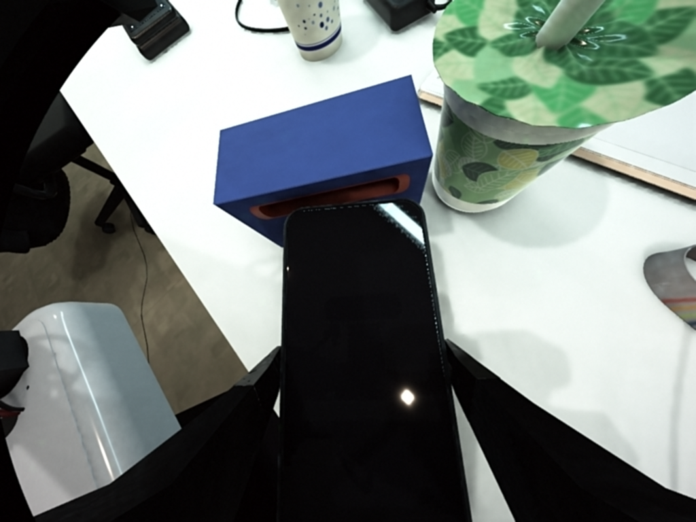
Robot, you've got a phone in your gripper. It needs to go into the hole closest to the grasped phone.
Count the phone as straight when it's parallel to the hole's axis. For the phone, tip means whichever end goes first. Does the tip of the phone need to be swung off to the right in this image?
No.

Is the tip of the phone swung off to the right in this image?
Yes.

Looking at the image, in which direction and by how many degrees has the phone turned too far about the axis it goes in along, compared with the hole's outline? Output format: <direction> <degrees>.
clockwise 6

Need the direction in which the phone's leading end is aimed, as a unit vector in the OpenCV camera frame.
[-0.05, -0.97, 0.24]

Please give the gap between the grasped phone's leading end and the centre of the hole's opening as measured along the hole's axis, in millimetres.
4 mm

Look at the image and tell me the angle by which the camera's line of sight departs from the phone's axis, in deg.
61°

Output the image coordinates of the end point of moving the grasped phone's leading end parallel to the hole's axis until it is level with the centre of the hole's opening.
(351, 199)

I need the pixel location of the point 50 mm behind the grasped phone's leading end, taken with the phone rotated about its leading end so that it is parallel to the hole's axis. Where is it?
(362, 288)

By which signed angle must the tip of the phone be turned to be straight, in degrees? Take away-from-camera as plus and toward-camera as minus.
+3°

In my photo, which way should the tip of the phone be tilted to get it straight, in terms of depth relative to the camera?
Away from the camera

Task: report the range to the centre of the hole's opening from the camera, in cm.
12.5 cm

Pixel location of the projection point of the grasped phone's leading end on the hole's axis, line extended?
(327, 205)

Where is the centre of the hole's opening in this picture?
(326, 199)

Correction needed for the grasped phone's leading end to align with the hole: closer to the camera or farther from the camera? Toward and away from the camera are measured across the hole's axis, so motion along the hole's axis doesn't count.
closer

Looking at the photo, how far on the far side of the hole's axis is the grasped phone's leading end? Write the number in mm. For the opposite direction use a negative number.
2

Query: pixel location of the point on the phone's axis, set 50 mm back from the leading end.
(357, 289)

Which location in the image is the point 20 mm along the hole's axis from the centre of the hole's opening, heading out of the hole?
(329, 230)

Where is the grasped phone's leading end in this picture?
(351, 205)
